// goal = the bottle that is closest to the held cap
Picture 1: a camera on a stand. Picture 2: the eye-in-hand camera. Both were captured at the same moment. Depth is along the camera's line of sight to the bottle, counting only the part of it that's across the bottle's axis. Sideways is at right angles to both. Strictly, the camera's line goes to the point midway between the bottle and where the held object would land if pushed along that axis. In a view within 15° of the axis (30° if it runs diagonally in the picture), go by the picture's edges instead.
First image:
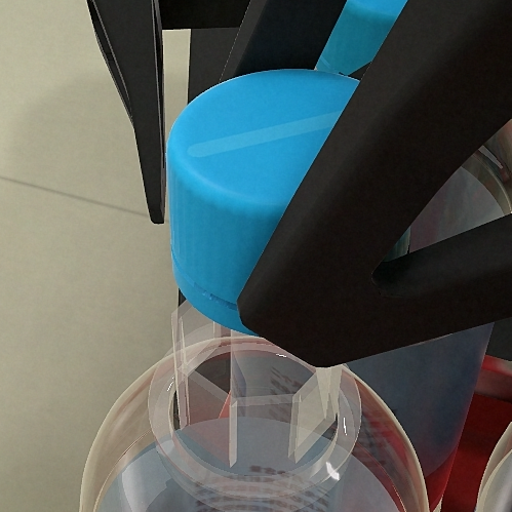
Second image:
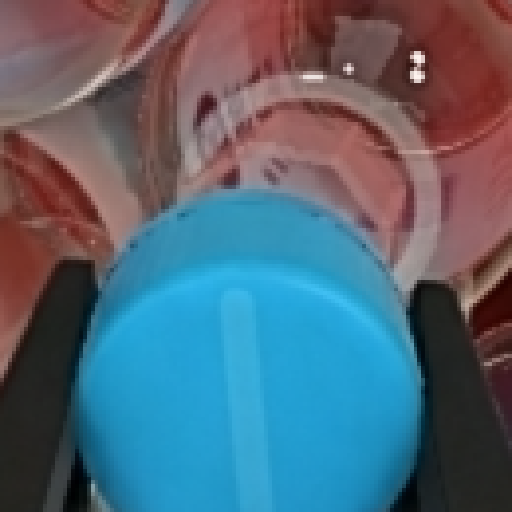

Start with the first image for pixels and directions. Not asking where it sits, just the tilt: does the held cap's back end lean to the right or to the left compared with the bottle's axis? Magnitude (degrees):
Left, 2°
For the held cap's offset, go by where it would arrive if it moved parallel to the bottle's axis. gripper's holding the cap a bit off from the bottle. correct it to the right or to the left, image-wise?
to the left
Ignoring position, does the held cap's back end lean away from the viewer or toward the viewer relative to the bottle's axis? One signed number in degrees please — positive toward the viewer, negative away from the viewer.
-11
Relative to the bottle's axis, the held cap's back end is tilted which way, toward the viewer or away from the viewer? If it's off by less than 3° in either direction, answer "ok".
Away
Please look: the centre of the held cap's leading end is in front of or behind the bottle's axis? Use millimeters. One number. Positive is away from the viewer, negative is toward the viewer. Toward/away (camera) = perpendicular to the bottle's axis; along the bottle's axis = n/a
1.1
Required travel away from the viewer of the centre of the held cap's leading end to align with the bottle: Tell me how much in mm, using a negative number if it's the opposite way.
-1.1
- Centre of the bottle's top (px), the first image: x=255, y=334
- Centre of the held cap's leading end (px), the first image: x=287, y=258
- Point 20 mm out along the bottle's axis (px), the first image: x=257, y=247
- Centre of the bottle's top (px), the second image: x=280, y=249
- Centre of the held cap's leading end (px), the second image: x=249, y=338
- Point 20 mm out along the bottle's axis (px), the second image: x=243, y=311
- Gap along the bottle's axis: 16.6 mm
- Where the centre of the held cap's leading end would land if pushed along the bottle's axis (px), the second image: x=279, y=285
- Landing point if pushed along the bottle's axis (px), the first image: x=283, y=330
